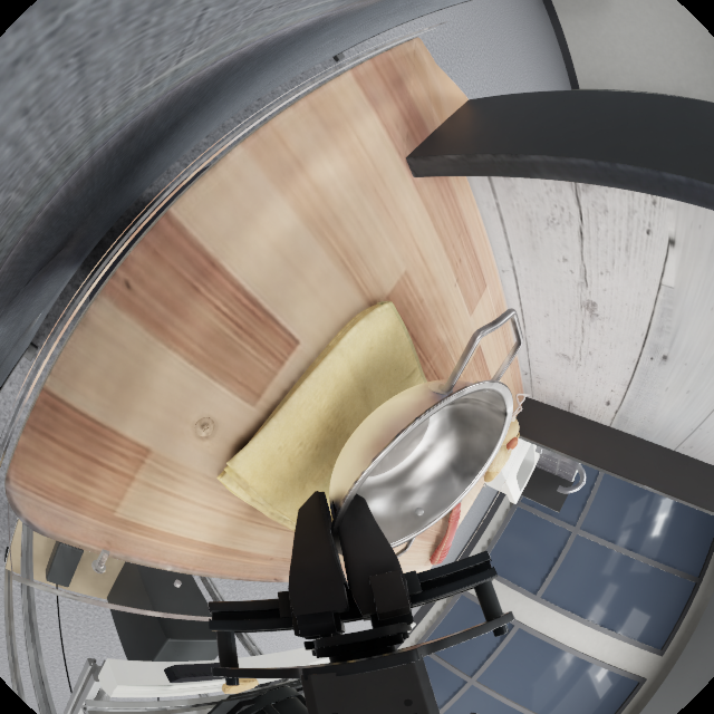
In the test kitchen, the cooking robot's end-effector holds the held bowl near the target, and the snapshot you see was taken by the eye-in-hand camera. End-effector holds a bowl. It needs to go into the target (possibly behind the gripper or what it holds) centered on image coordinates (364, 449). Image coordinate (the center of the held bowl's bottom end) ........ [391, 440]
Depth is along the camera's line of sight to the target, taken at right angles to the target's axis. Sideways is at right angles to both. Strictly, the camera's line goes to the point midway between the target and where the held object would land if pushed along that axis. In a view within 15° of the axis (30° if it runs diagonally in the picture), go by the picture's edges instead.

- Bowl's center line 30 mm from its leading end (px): [434, 483]
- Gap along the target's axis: 10.1 mm
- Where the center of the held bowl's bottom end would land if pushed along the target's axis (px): [376, 431]
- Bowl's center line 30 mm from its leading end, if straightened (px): [445, 468]
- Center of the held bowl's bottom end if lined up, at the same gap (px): [380, 458]
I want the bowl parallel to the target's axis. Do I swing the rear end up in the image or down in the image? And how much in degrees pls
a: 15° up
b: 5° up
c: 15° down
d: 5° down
a
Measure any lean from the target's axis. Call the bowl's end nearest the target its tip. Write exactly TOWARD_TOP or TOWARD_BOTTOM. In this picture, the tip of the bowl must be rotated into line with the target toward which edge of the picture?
TOWARD_BOTTOM
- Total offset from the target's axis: 10.2 mm
